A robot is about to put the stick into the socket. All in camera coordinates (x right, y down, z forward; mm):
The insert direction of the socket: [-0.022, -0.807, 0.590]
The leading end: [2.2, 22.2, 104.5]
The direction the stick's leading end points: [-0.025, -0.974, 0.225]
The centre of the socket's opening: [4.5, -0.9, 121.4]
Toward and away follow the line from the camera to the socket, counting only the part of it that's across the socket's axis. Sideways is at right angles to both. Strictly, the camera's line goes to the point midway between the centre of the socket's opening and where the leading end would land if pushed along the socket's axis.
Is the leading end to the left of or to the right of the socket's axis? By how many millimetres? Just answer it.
Left, 3.0 mm
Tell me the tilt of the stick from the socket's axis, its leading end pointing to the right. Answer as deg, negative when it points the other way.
1
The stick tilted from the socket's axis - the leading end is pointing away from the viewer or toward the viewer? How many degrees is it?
Toward, 23 degrees
